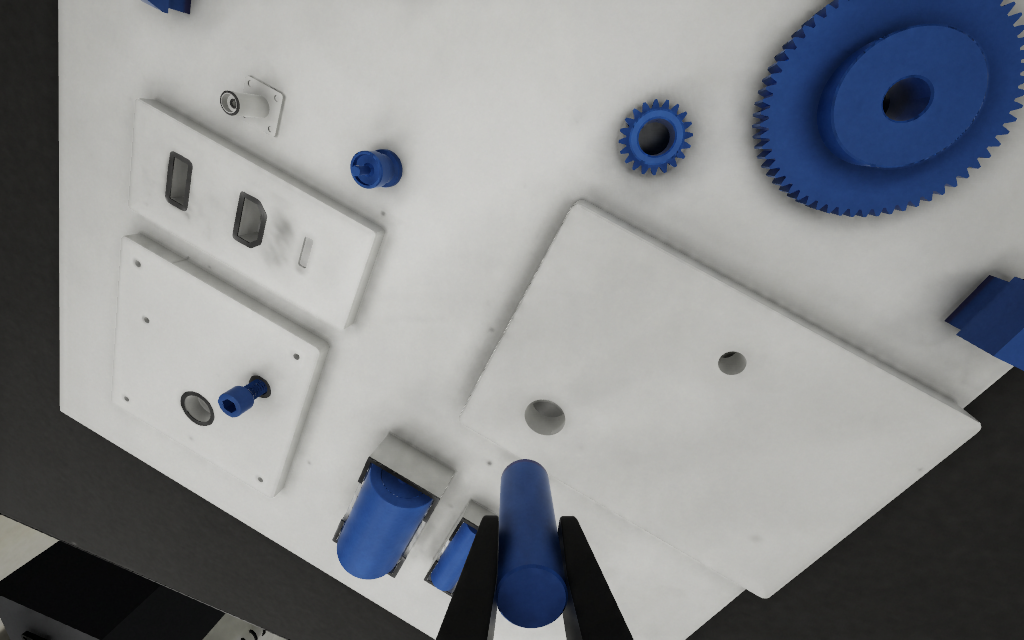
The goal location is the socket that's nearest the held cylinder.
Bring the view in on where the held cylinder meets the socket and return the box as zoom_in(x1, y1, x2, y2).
zoom_in(360, 310, 690, 640)
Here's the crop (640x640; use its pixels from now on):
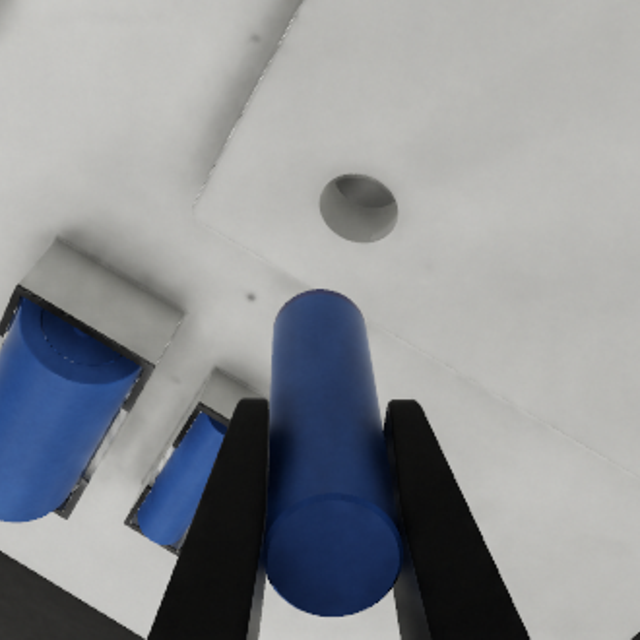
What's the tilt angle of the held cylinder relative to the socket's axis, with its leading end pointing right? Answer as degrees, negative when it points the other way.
-11
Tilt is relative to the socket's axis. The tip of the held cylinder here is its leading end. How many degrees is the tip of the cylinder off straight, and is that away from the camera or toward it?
16°, away from the camera
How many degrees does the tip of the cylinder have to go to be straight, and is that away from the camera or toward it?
16°, toward the camera
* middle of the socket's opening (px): (358, 209)
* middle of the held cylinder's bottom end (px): (319, 331)
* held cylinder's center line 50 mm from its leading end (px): (334, 555)
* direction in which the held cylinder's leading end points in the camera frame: [-0.01, -0.15, 0.99]
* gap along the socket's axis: 38 mm
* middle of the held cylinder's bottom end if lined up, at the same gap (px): (318, 331)
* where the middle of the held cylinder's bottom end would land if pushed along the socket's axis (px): (359, 209)
